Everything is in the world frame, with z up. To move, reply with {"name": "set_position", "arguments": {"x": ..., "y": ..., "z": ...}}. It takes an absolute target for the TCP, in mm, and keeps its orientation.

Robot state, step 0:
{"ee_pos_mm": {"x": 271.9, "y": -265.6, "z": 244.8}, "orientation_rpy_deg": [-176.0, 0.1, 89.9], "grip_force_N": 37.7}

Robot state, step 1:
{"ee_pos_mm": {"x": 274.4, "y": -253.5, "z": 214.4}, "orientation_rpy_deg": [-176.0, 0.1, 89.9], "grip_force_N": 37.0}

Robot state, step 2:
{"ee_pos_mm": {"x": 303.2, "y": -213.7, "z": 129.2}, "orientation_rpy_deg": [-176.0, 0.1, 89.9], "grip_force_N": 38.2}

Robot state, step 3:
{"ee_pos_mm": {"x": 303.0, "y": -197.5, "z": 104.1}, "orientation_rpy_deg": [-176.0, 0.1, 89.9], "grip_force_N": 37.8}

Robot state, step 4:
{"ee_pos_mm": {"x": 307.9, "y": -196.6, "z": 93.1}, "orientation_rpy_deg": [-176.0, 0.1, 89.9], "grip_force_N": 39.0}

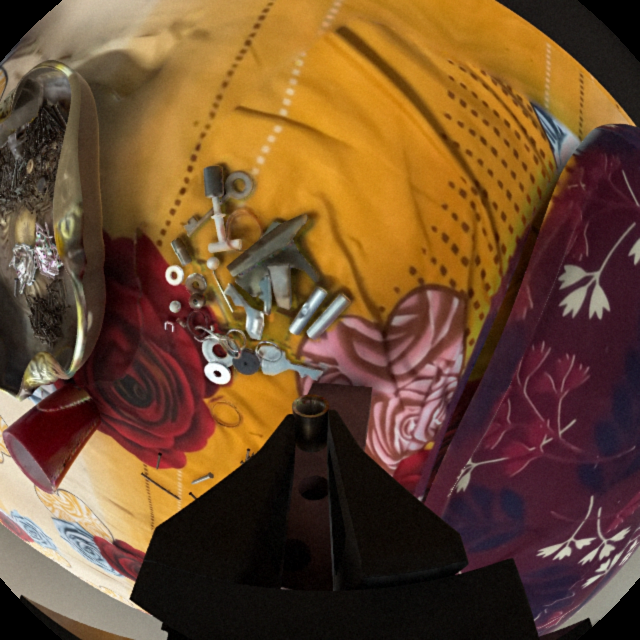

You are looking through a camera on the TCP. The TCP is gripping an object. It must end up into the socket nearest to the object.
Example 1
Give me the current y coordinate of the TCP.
-196.6
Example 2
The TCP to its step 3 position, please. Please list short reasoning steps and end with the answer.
Now at {"x": 307.9, "y": -196.6, "z": 93.1}
Move by {"x": -4.9, "y": -0.9, "z": 11.0}
x: 307.9 - 4.9 = 303.0
y: -196.6 - 0.9 = -197.5
z: 93.1 + 11.0 = 104.1
Answer: {"name": "set_position", "arguments": {"x": 303.0, "y": -197.5, "z": 104.1}}
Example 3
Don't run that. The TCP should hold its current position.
{"name": "set_position", "arguments": {"x": 307.9, "y": -196.6, "z": 93.1}}
